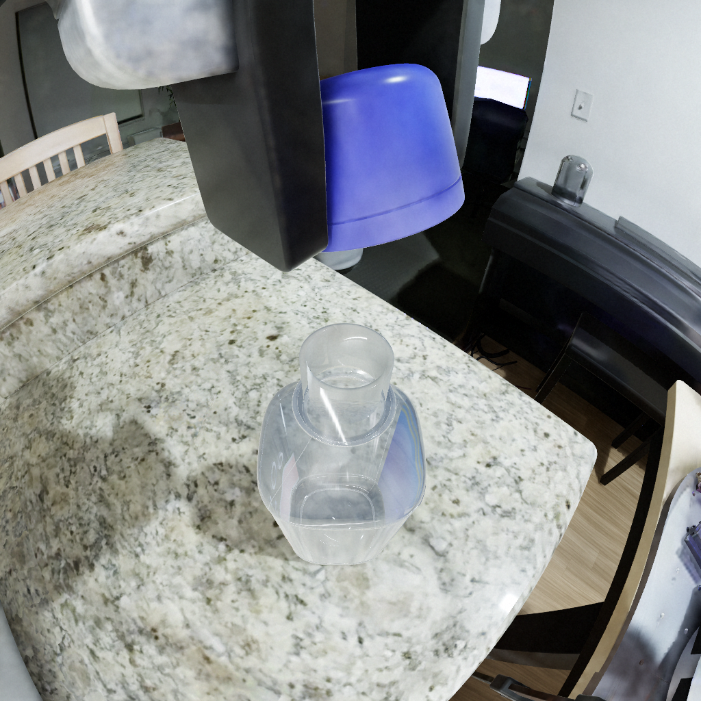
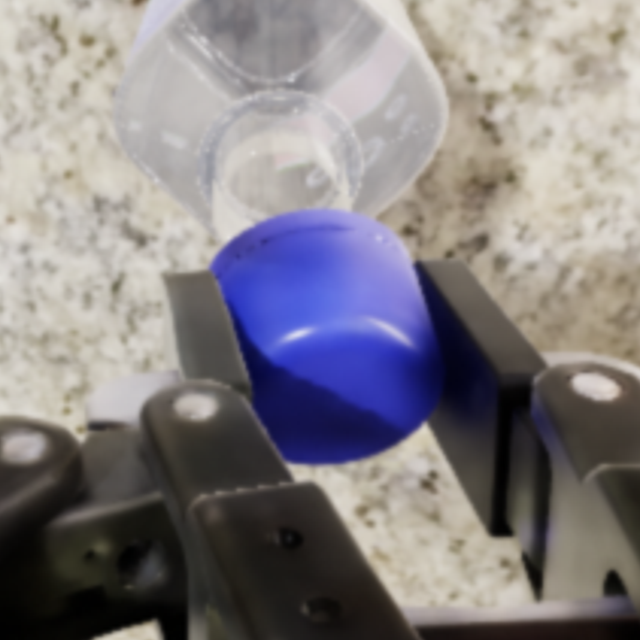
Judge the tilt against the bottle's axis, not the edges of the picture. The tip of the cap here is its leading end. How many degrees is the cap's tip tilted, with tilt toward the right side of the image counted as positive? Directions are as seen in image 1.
19°
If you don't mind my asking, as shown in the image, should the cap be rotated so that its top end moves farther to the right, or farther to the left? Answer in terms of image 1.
Its top end should move 19° farther to the right.
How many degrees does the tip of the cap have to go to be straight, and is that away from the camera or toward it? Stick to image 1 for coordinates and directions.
5°, away from the camera
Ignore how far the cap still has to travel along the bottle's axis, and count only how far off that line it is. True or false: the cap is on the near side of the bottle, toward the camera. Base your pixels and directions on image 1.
True
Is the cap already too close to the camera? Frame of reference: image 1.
Yes
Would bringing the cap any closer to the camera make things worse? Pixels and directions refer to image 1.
Yes
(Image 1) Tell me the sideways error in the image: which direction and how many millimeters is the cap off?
Right, 3.3 mm
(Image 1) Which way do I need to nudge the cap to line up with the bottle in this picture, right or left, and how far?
Left, 3.3 mm
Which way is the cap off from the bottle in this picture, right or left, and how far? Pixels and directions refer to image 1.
Right, 3.3 mm
